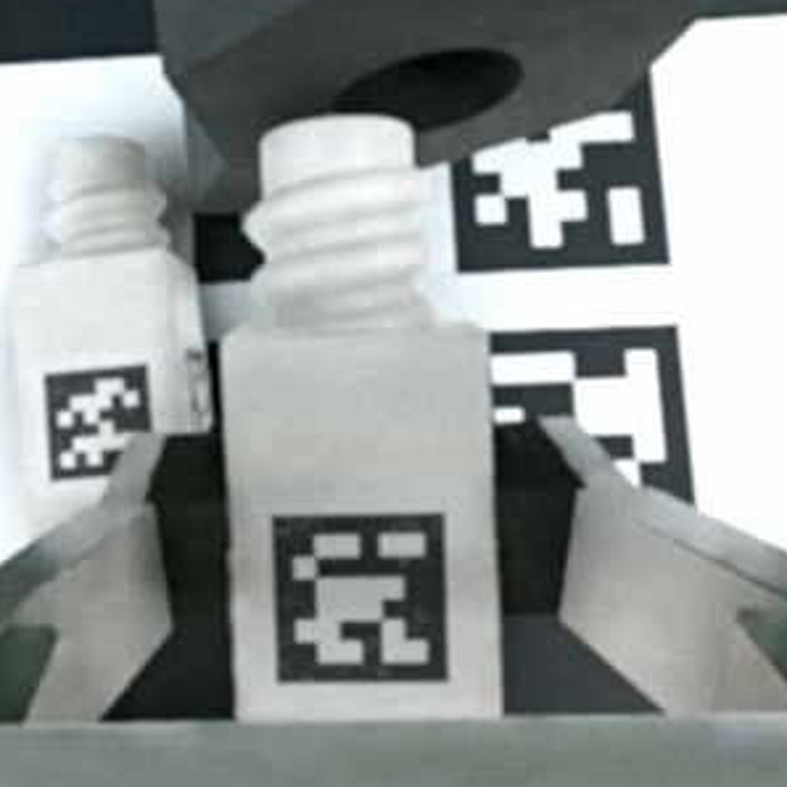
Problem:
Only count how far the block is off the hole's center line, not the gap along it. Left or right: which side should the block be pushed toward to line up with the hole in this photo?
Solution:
right

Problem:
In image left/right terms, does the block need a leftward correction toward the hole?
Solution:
No

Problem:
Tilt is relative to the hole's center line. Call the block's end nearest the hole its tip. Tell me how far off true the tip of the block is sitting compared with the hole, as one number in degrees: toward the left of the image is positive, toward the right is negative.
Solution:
-5.7°

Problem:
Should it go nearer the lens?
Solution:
No

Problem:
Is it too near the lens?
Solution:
Yes

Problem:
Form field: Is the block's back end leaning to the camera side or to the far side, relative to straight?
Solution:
The back end leans 6.7° to the far side.
